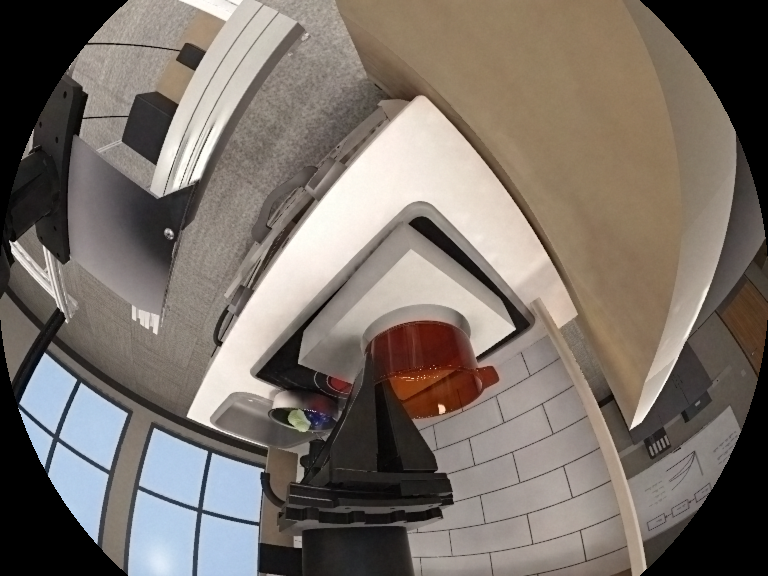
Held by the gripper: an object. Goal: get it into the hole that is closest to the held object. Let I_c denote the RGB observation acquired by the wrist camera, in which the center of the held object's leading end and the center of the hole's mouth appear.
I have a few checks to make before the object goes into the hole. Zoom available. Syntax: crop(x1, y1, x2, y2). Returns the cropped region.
crop(290, 260, 520, 490)
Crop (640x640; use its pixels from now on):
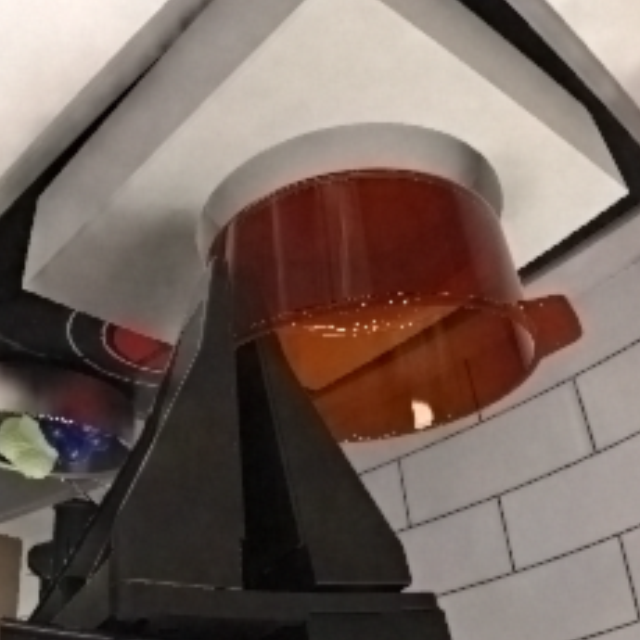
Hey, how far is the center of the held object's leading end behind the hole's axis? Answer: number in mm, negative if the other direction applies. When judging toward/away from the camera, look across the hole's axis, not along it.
+6.5
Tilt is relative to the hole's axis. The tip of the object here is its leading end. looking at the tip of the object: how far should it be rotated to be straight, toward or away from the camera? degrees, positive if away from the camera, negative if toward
+2°
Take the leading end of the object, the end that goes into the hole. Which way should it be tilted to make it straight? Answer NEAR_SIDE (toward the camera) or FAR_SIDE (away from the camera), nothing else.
FAR_SIDE
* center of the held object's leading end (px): [354, 257]
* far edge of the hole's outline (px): [365, 312]
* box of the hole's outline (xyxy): [196, 122, 501, 316]
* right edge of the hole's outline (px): [502, 205]
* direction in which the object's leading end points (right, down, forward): [-0.03, -0.68, 0.73]
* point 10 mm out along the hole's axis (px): [357, 265]
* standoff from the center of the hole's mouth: 2.8 mm
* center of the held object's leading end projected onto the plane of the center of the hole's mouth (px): [353, 249]
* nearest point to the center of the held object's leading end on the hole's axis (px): [354, 243]
